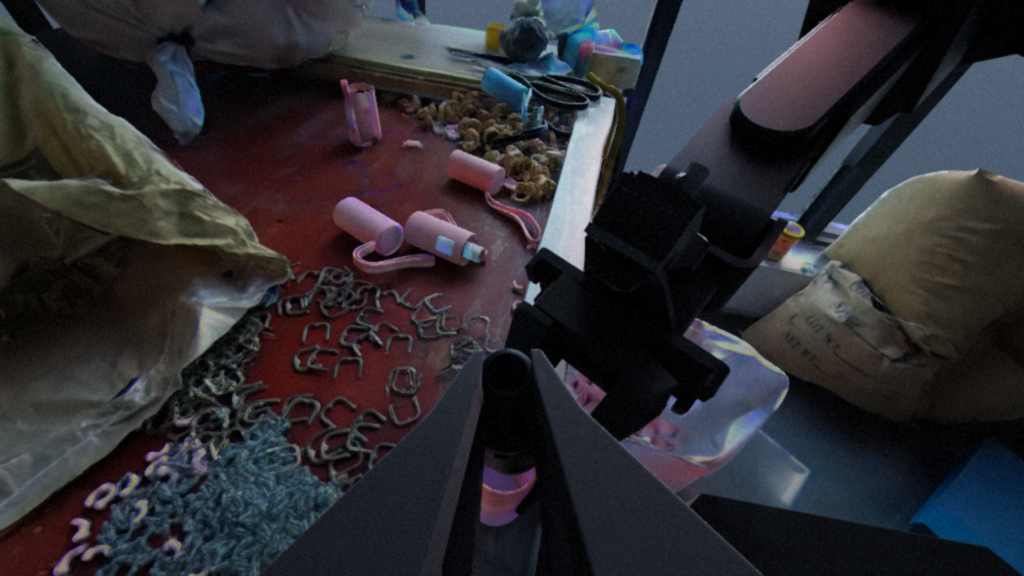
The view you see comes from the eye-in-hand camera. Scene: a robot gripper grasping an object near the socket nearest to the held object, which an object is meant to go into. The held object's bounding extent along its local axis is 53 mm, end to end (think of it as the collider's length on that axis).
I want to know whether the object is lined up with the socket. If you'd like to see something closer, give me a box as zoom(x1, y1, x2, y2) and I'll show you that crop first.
zoom(410, 320, 650, 560)
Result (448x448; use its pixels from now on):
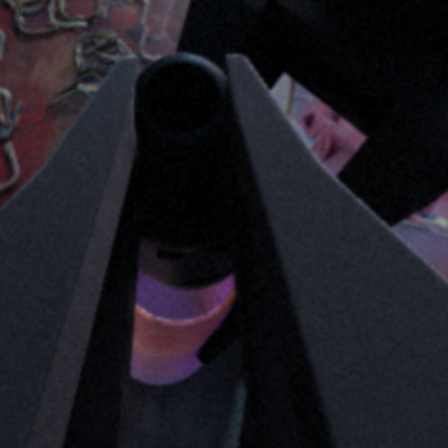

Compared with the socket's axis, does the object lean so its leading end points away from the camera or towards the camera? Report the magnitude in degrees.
Away, 6°

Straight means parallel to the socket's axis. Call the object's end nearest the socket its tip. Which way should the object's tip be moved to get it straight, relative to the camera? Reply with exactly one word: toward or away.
toward

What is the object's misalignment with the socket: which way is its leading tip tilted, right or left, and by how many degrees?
Right, 5 degrees

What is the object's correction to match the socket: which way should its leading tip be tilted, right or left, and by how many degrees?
Left, 5 degrees

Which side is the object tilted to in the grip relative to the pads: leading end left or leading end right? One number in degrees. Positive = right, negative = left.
0

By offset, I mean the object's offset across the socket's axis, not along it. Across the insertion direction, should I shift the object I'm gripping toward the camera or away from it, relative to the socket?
I should shift it away from the camera.

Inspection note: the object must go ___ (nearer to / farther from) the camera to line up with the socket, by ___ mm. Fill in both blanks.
Farther from, 2 mm

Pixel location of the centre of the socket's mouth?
[178, 253]

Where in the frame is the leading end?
[187, 215]

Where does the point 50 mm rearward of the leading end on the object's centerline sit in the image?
[181, 105]

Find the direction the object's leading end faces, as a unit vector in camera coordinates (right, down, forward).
[0.01, 0.61, 0.79]

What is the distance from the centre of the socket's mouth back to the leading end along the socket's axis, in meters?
0.028 m

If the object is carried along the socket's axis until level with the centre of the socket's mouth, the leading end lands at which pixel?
[175, 263]

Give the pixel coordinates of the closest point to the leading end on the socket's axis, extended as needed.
[190, 203]

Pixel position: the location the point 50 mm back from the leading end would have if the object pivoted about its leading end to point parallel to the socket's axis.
[221, 81]
